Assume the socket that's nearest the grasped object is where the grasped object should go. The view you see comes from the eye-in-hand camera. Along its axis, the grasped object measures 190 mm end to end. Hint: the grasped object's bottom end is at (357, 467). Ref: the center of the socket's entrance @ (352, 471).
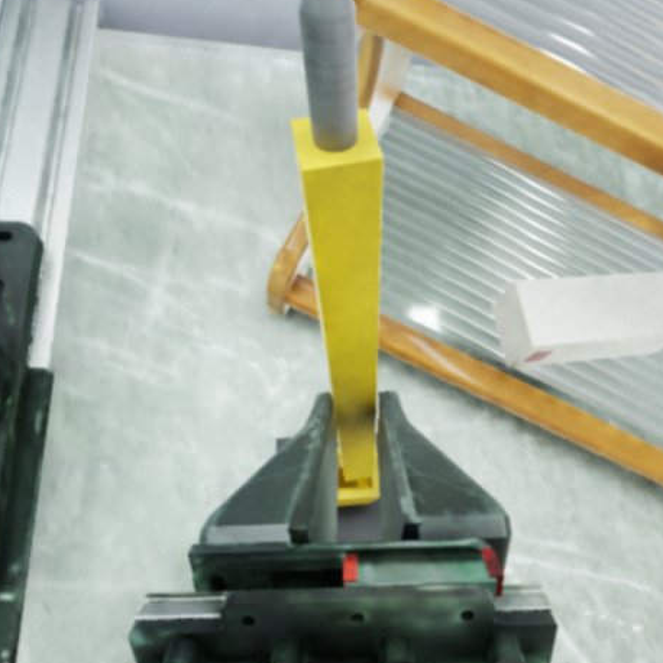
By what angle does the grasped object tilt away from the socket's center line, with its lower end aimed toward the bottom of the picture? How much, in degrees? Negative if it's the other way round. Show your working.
Lower end at (357, 467)
50 mm back along its center line: (354, 423)
If it were straight, that would be at (379, 443)
The difference has a component of 20.1 px toward the top of the picture
At about 2.51 px/mm, that's 20.1 / 2.51 = 8.0 mm
Its upper end leans asin(8.0 / 50) = 9° that way, so its lower end points toward the bottom of the picture
Answer: +9

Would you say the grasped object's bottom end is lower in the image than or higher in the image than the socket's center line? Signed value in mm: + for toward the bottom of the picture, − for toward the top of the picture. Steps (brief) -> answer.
Lower end at (357, 467), socket at (352, 471)
Gap along the axis ≈ 4.0 mm
Pushed straight in, it lands at (355, 468)
Its miss has a component of 3.4 px toward the top of the picture
Scale that way ≈ 2.04 px/mm
Offset = 3.4 / 2.04 = 1.7 mm
Answer: -1.7

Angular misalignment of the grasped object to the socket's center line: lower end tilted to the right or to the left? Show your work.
Lower end at (357, 467)
50 mm back along its center line: (354, 423)
If it were straight, that would be at (379, 443)
The difference has a component of 24.5 px to the left
At about 2.55 px/mm, that's 24.5 / 2.55 = 9.6 mm
Its upper end leans asin(9.6 / 50) = 11° that way, so its lower end points to the right
Answer: Right
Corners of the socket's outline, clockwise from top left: (334, 455), (368, 453), (371, 488), (337, 490)
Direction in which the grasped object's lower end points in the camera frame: [0.03, 0.45, 0.89]
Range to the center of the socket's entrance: 24.0 cm
